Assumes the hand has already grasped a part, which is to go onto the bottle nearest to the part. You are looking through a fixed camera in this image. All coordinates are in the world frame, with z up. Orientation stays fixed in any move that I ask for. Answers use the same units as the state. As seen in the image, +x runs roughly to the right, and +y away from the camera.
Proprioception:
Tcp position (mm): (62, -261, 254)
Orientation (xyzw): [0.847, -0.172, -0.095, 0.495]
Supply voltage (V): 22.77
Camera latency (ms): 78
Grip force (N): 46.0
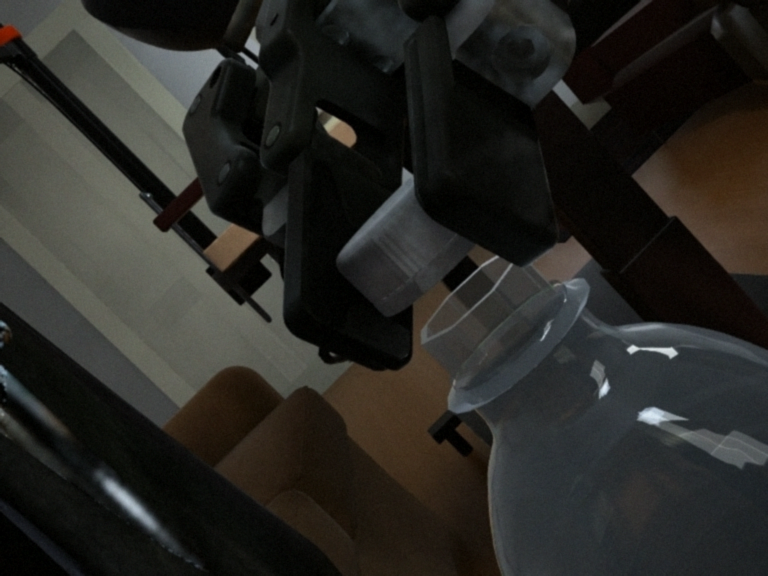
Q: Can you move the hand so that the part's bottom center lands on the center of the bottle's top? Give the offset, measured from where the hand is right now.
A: (-3, 4, -8)
